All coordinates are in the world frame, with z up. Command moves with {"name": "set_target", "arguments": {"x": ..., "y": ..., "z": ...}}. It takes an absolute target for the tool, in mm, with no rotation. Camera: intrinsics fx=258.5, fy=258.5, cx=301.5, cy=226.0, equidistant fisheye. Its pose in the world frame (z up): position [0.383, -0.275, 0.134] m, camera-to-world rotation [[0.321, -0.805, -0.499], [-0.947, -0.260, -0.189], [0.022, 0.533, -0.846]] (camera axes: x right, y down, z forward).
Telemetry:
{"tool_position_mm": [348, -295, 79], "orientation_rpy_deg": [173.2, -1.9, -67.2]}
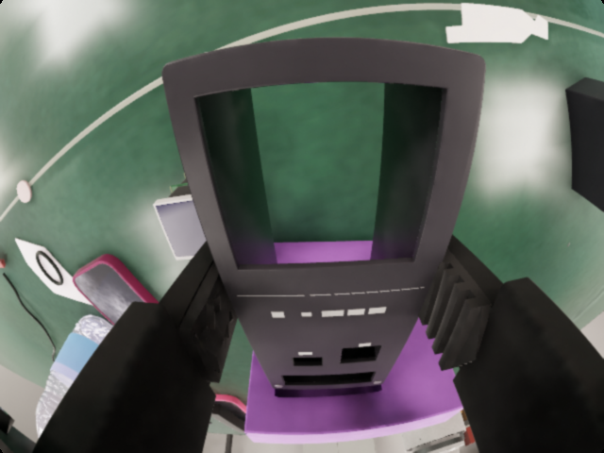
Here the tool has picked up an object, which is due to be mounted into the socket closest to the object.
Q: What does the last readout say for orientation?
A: [173.2, -1.9, -67.2]

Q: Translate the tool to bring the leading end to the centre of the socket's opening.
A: {"name": "set_target", "arguments": {"x": 342, "y": -297, "z": 80}}
